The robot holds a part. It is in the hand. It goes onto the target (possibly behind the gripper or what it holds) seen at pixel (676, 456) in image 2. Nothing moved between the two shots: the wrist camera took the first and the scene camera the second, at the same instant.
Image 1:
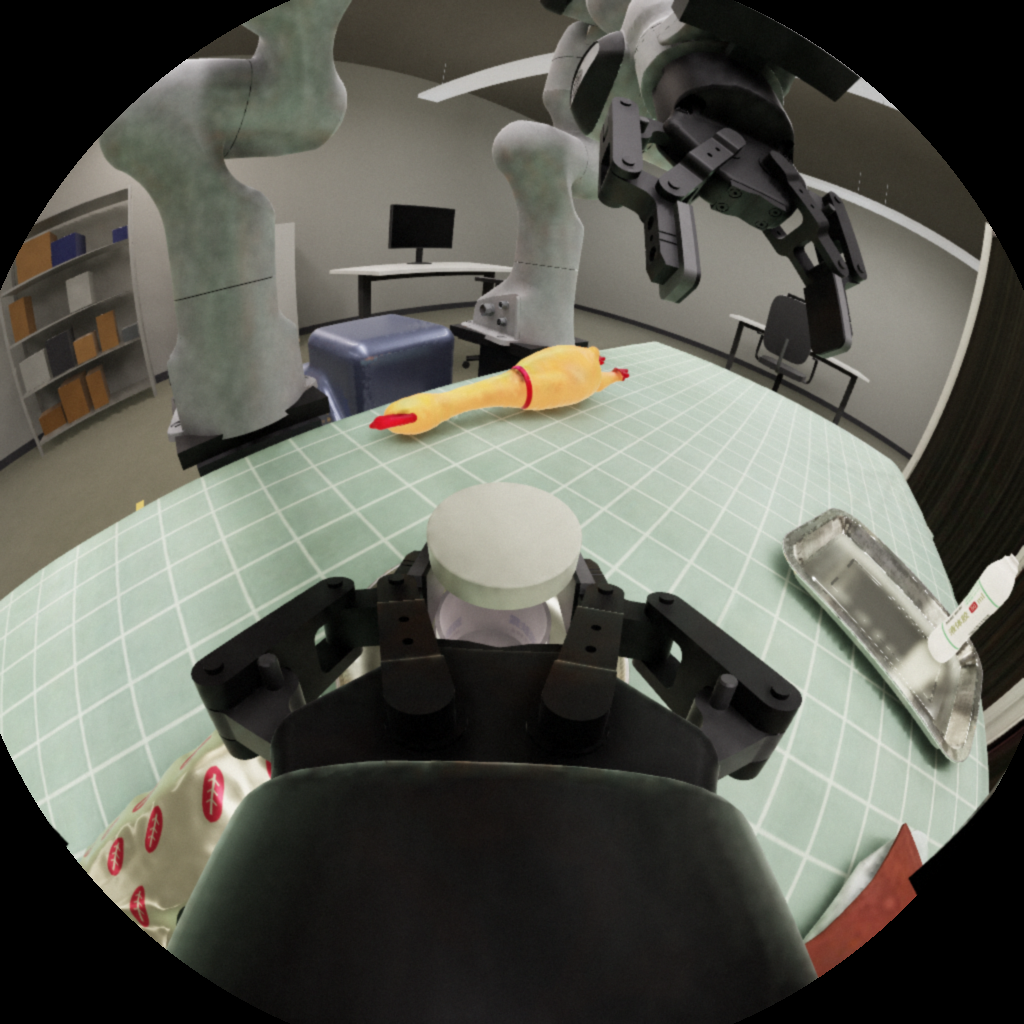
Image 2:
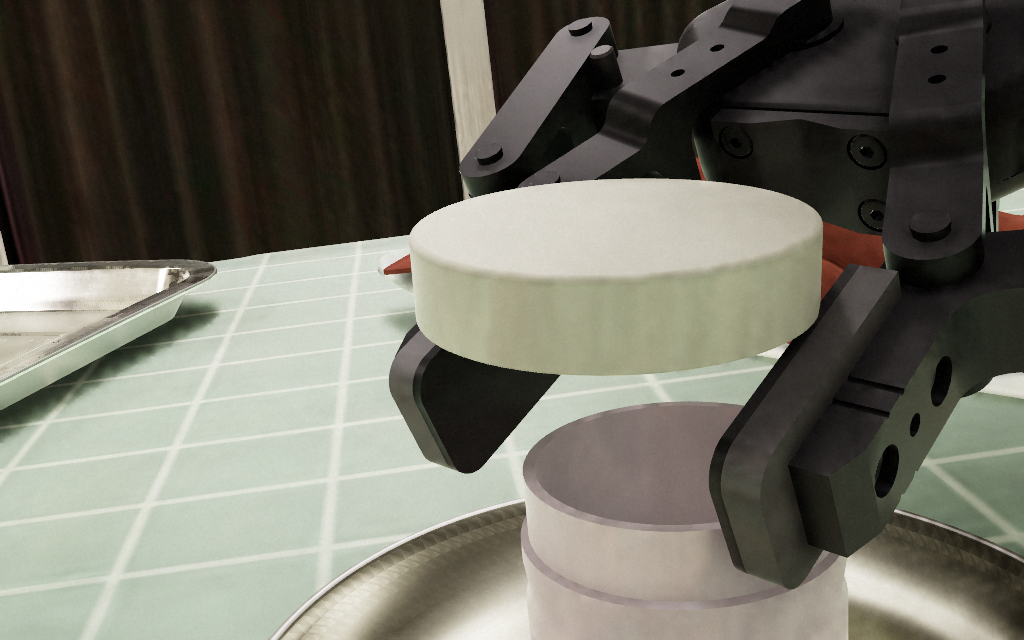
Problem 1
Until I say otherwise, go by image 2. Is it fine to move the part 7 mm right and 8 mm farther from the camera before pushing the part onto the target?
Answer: No. Swing the part's top 3° left, pivoting on its lower end. Then make that move, and push it straight on.
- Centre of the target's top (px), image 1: [493, 616]
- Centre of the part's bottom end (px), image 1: [503, 550]
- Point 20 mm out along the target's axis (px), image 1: [497, 583]
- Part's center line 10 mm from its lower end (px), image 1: [504, 529]
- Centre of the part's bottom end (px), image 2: [614, 303]
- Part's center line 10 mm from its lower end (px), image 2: [612, 229]
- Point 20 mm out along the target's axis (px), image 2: [668, 325]
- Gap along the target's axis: 26 mm
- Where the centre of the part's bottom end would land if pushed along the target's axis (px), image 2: [628, 481]
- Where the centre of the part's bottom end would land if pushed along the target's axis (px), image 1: [497, 595]

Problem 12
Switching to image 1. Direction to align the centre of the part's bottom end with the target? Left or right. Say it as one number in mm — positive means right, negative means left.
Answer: 0

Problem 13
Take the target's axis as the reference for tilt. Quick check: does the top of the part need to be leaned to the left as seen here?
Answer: No.

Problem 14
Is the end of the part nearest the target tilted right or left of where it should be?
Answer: right

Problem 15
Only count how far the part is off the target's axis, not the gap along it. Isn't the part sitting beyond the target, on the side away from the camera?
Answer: Yes

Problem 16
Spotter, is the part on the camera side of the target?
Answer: No
